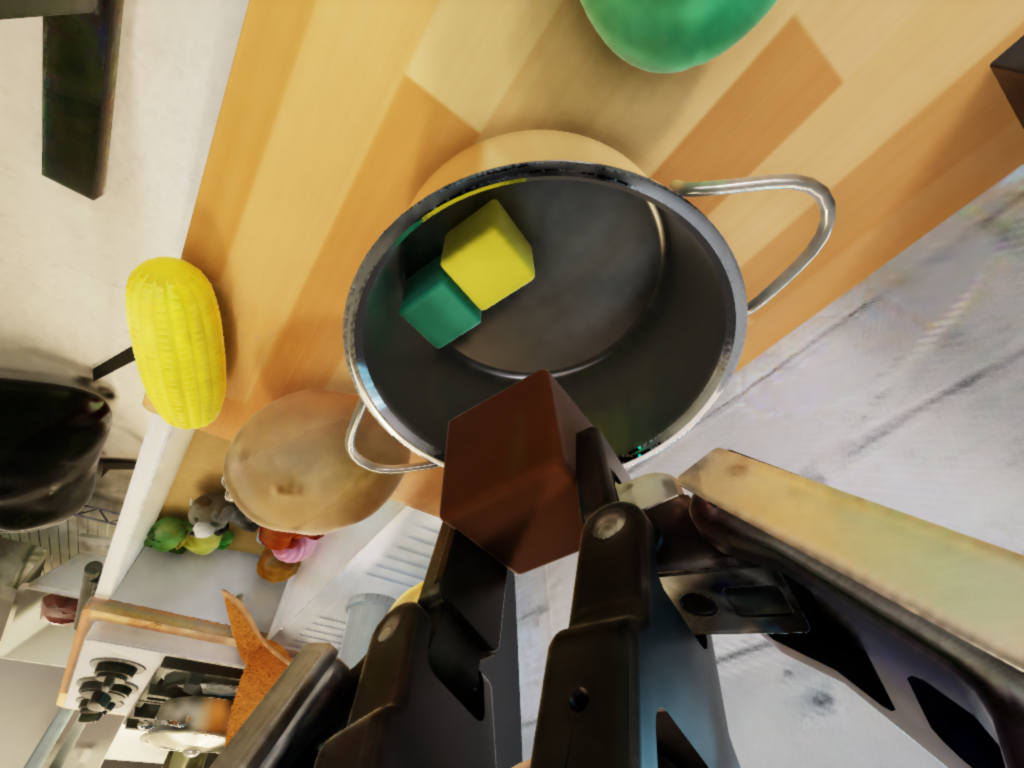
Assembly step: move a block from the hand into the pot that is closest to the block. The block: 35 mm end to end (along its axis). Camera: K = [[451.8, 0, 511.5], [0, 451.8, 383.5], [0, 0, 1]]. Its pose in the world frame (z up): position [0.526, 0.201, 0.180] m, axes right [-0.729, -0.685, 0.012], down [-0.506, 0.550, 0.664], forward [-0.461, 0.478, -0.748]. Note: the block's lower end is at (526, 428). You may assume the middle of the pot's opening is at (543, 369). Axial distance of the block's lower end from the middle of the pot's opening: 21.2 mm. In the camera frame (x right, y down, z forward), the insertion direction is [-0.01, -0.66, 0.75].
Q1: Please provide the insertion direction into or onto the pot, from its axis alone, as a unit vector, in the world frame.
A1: [0.00, 0.00, -1.00]
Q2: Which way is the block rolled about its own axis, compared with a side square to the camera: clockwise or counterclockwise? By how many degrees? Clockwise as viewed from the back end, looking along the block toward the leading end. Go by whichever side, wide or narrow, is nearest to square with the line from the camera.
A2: 29° counterclockwise
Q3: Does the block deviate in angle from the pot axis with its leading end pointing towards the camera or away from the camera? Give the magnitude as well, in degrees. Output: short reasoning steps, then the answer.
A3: Leading end at (526, 428)
30 mm back along its center line: (534, 510)
If it were straight, that would be at (530, 514)
The difference has a component of 3.4 px towards the camera
At about 2.19 px/mm, that's 3.4 / 2.19 = 1.6 mm
Its back end leans asin(1.6 / 30) = 3° that way, so its leading end points away from the camera
Answer: 3° away
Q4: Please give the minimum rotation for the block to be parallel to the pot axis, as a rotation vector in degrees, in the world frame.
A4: [-4, -1, 0]
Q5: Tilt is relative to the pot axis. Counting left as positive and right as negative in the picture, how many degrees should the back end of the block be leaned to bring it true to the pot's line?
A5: 2°
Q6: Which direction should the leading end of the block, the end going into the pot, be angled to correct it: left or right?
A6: right
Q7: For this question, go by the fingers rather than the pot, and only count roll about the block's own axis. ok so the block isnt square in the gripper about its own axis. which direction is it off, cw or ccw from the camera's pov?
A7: ccw
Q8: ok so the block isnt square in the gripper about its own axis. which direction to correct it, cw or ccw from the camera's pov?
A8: cw
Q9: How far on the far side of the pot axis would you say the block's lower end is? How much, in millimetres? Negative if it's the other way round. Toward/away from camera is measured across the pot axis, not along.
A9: 4.9
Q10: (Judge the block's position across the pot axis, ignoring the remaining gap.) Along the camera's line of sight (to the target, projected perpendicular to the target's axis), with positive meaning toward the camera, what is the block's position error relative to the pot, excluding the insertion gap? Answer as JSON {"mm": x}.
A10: {"mm": -4.9}
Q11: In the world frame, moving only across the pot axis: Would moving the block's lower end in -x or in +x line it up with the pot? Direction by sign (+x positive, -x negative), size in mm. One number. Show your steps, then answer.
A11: Move right ≈ 6.7 mm, along [-0.67, -0.75, 0.00]
Move away from the camera ≈ -4.9 mm, along [-0.75, 0.67, 0.00]
x: 6.7 × -0.67 + -4.9 × -0.75 = -0.8 mm
Answer: -0.8
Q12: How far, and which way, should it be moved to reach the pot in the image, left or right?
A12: 6.7 mm right
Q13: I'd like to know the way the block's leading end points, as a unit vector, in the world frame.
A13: [-0.02, 0.06, -1.00]
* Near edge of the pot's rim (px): (532, 177)
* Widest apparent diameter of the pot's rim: 381 px
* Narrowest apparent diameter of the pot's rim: 301 px
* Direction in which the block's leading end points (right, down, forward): [-0.04, -0.62, 0.78]
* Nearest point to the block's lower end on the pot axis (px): (547, 415)
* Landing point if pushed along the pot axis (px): (524, 382)
